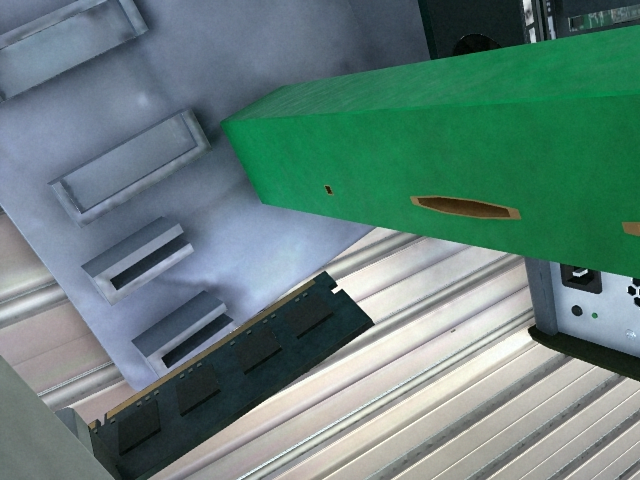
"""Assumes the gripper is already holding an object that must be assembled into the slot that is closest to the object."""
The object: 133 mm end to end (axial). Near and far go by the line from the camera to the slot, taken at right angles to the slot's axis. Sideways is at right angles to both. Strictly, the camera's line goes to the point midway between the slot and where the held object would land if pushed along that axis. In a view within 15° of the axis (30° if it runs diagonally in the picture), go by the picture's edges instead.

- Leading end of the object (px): (347, 294)
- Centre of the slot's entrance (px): (459, 206)
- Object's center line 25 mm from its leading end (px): (251, 357)
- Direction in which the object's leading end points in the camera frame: [0.83, -0.54, 0.11]
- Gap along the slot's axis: 38.3 mm
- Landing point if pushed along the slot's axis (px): (465, 204)
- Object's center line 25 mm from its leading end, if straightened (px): (257, 363)
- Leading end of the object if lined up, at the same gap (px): (343, 295)
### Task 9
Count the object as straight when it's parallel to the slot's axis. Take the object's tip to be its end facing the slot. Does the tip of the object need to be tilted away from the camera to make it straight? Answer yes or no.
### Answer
yes
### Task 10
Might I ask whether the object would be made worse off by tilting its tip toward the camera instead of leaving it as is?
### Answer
Yes
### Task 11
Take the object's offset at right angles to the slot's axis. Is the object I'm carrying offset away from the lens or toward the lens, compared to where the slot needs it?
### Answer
It's offset toward the lens.
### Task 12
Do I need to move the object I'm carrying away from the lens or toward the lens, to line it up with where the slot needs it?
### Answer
I need to move it away from the lens.
